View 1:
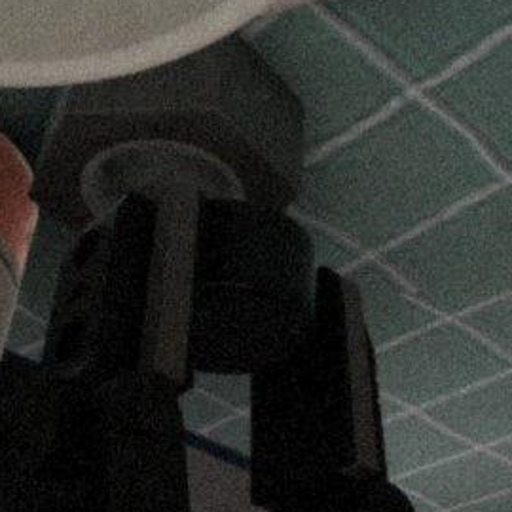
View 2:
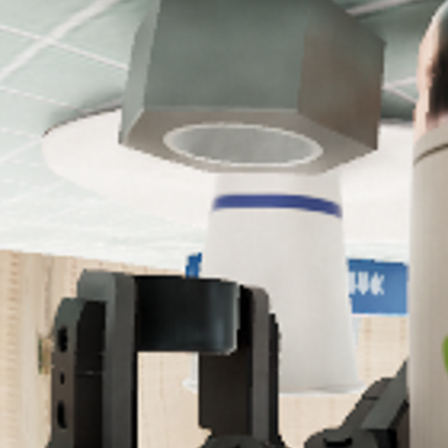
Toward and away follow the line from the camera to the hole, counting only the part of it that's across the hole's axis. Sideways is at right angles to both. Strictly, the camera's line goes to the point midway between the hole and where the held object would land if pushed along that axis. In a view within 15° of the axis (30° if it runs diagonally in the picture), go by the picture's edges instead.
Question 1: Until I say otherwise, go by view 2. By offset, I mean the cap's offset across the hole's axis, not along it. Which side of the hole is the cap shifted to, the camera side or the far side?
The far side, 21 mm.

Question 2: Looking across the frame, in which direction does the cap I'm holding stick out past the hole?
To the left.

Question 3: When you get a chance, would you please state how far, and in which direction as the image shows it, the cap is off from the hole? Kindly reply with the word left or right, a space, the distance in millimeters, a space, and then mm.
left 13 mm

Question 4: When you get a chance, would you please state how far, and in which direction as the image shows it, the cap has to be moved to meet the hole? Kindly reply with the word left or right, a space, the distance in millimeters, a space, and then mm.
right 13 mm
